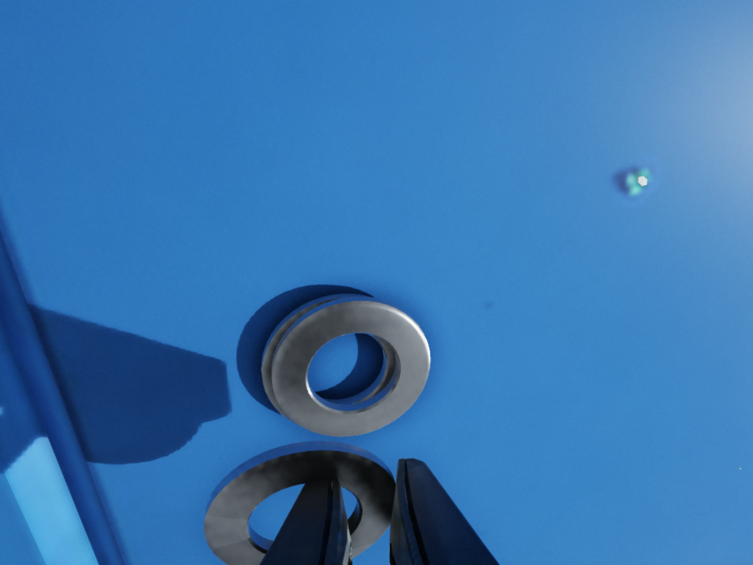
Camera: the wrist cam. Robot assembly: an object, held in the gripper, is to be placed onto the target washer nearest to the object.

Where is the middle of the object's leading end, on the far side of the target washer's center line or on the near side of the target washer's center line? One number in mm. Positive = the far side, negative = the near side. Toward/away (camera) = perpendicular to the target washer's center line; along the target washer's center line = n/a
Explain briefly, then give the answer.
Leading end at (302, 506), target washer at (353, 374)
Gap along the axis ≈ 21.1 mm
Pushed straight on, it lands at (291, 422)
Its miss has a component of 31.2 px to the far side
Scale that way ≈ 4.33 px/mm
Offset = 31.2 / 4.33 = 7.2 mm
Answer: 7.2
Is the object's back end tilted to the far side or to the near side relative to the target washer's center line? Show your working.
If it were straight, the object would be seen about 46° from end-on
It's seen about 53° from end-on
Its back end leans 53 - 46 = 7° to the far side, so its leading end points to the near side
Answer: Far side
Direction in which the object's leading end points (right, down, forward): [-0.22, -0.54, 0.81]
